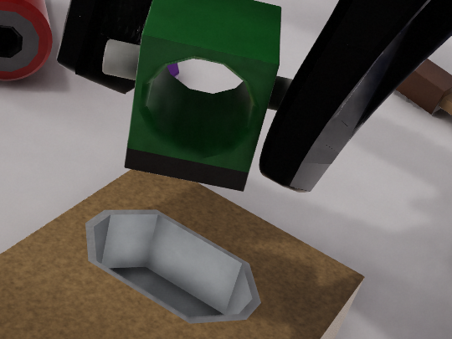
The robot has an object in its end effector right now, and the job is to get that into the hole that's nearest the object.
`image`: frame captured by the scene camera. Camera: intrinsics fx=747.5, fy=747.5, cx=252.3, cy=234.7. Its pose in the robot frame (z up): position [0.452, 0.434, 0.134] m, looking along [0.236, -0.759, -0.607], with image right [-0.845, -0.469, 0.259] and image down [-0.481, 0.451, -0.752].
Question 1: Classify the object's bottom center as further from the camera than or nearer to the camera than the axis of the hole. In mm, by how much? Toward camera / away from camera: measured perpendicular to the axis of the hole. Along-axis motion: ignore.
further, 0.8 mm
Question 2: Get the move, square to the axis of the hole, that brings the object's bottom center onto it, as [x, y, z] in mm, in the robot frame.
[-2.4, -0.2, 0.0]
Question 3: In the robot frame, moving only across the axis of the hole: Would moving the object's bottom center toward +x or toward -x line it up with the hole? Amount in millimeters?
-x, 2.4 mm
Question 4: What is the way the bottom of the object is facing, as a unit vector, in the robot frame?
[0.01, -0.09, -1.00]
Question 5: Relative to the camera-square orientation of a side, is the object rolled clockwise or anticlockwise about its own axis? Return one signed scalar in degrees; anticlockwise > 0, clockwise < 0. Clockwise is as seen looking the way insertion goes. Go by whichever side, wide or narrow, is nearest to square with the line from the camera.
+1
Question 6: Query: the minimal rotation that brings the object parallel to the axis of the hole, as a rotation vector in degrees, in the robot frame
[5, 0, 0]
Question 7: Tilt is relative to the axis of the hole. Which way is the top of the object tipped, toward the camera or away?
toward
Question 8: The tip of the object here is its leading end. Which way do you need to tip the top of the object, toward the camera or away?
away
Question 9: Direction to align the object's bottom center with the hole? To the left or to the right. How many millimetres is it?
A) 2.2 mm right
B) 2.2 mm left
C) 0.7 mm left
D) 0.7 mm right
A
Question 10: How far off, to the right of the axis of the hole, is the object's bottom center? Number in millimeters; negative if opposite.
-2.2
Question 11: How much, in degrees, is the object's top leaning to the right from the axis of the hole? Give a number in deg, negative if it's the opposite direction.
-2
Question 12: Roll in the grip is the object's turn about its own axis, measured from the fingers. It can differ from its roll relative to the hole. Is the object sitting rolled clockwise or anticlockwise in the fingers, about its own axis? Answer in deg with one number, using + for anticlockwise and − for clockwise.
+28
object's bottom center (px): (190, 148)
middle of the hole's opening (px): (171, 262)
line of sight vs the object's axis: 53°
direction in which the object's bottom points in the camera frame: [-0.22, 0.70, 0.68]
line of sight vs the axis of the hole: 49°
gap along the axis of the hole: 28.3 mm
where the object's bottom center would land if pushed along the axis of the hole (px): (162, 257)
